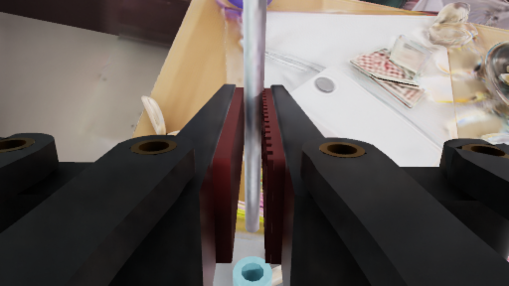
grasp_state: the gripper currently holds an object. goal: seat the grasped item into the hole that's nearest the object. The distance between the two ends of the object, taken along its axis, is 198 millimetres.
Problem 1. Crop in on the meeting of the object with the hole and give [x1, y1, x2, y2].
[180, 146, 320, 286]
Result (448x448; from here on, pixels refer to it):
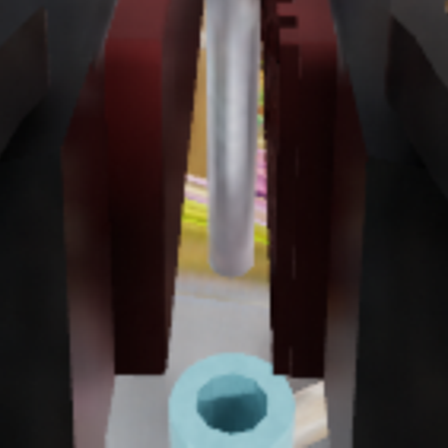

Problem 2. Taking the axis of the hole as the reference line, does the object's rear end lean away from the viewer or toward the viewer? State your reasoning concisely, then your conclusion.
If it were straight, the object would be seen about 45° from end-on
It's seen about 36° from end-on
Its rear end leans 45 - 36 = 9° toward the viewer, so its leading end points away from the viewer
Answer: Toward

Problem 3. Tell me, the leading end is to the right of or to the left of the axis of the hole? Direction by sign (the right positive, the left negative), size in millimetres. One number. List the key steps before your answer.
Leading end at (231, 259), hole at (232, 402)
Gap along the axis ≈ 26.7 mm
Pushed straight in, it lands at (231, 376)
Its miss has a component of 1.0 px to the left
Scale that way ≈ 6.13 px/mm
Offset = 1.0 / 6.13 = 0.2 mm
Answer: -0.2

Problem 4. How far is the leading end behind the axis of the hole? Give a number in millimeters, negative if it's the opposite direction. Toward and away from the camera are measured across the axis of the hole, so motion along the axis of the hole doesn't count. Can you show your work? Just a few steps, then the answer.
Leading end at (231, 259), hole at (232, 402)
Gap along the axis ≈ 26.7 mm
Pushed straight in, it lands at (231, 376)
Its miss has a component of 26.7 px away from the viewer
Scale that way ≈ 5.1 px/mm
Offset = 26.7 / 5.1 = 5.2 mm
Answer: 5.2

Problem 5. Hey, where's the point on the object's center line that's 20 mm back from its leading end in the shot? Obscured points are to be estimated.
(232, 173)

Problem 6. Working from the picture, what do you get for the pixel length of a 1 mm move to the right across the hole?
6.2

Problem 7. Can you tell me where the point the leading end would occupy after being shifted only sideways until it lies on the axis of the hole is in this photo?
(232, 285)
